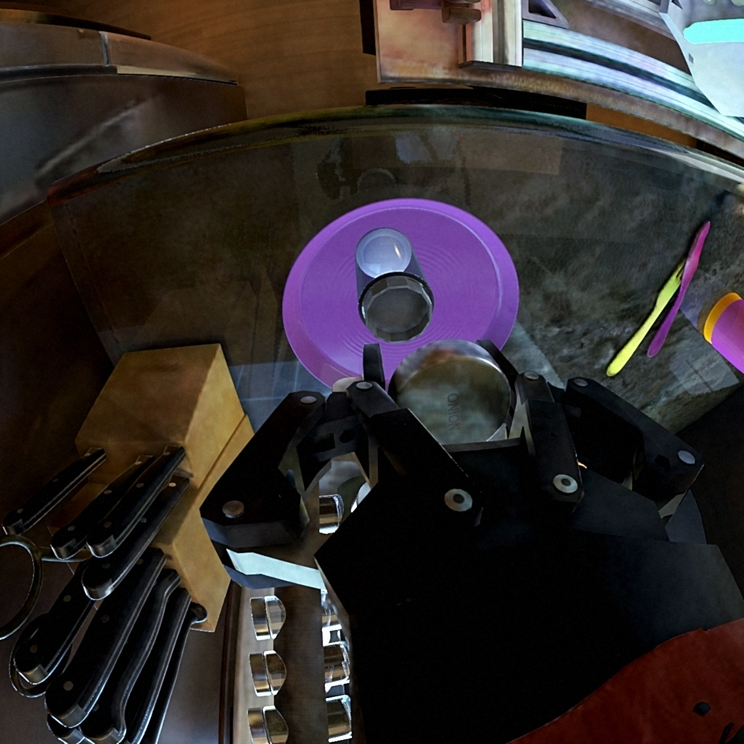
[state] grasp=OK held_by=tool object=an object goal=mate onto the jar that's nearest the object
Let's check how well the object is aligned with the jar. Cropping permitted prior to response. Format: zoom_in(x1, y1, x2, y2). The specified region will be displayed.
zoom_in(310, 170, 610, 470)
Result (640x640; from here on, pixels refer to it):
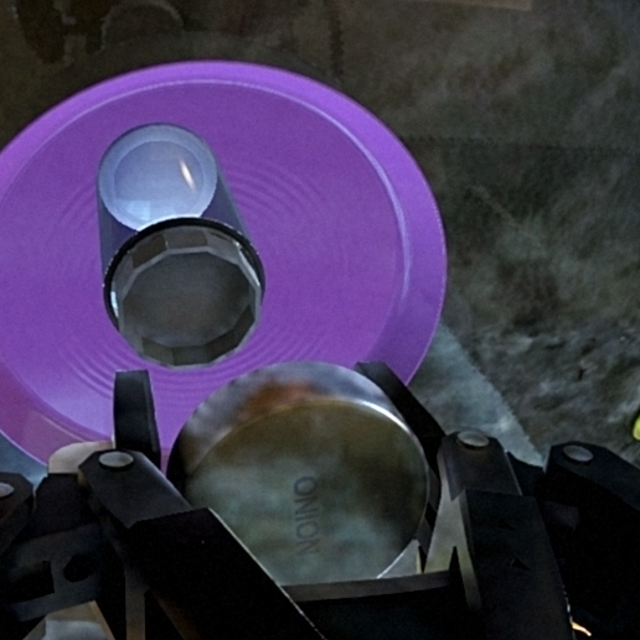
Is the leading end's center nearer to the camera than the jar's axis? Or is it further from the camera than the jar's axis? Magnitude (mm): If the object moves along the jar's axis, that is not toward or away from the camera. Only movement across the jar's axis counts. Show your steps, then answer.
Leading end at [289, 473], jar at [189, 311]
Gap along the axis ≈ 73.3 mm
Pushed straight on, it lands at [224, 268]
Its miss has a component of 32.5 px nearer to the camera
Scale that way ≈ 3.4 px/mm
Offset = 32.5 / 3.4 = 9.6 mm
=> Nearer, 9.6 mm
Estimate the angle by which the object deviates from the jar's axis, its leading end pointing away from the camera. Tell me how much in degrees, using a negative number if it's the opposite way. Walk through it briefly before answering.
Leading end at [289, 473]
10 mm back along its center line: [302, 506]
If it were straight, that would be at [301, 514]
The difference has a component of 7.1 px nearer to the camera
At about 4.01 px/mm, that's 7.1 / 4.01 = 1.8 mm
Its tail end leans asin(1.8 / 10) = 10° that way, so its leading end points further from the camera
=> 10
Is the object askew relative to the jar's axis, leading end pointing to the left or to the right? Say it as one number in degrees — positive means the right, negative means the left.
-3
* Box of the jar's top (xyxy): [116, 246, 261, 370]
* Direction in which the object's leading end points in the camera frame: [-0.06, -0.50, 0.87]
